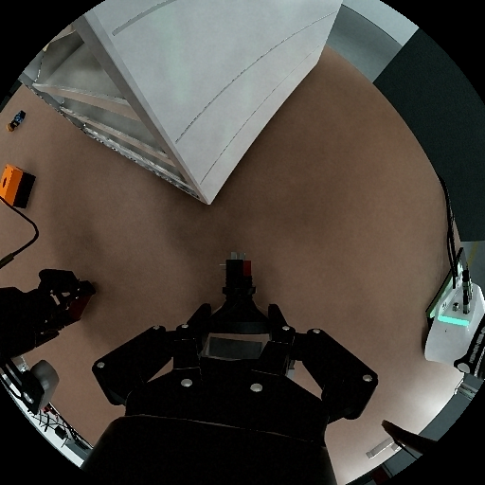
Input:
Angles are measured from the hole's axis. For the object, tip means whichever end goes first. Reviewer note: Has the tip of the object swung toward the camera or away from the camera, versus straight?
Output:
The tip has swung 4.0° toward the camera.
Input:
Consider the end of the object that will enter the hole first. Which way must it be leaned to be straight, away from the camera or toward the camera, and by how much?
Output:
Away from the camera, 4.0°
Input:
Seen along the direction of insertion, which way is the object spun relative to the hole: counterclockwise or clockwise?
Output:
It's spun clockwise.
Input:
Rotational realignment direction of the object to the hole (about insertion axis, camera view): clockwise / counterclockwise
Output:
counterclockwise
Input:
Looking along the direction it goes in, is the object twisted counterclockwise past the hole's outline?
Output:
No.
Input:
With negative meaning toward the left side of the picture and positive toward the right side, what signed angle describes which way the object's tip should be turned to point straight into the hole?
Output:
-8.1°
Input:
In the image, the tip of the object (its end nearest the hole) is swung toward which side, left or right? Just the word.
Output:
right
